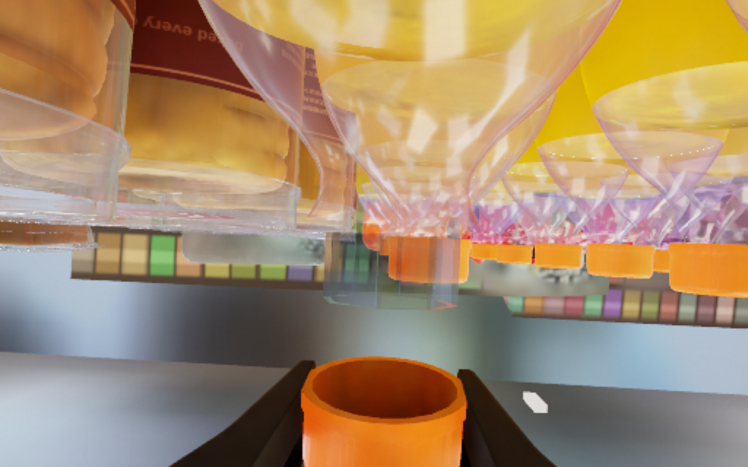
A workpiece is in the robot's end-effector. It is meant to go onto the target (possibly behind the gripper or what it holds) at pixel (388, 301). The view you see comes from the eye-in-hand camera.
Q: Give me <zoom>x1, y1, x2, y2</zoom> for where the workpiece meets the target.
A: <zoom>210, 177, 500, 467</zoom>
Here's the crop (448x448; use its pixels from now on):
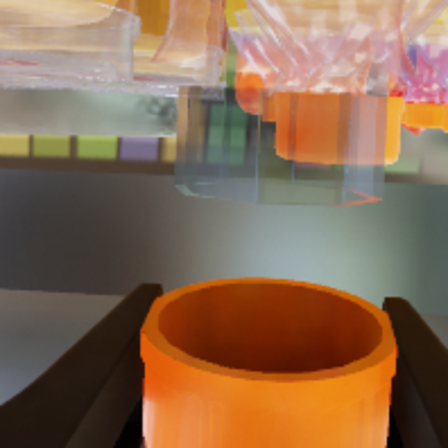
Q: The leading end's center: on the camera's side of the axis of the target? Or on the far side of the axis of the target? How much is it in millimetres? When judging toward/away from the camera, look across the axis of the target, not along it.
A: Hard to tell from this view: probably between 4 mm to the camera's side and 8 mm to the far side. I'd look again from closer, or from another side.
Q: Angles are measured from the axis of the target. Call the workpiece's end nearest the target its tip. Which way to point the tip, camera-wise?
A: Away from the camera.
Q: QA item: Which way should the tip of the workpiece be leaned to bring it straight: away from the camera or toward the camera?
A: The tip should be leaned 8° away from the camera.
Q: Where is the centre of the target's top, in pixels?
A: (276, 192)
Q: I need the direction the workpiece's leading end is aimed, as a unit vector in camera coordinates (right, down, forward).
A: [0.05, -0.99, -0.11]
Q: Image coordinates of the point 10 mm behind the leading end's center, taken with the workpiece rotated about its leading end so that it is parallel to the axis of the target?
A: (265, 402)
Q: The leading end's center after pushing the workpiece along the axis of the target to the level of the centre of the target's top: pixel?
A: (276, 192)
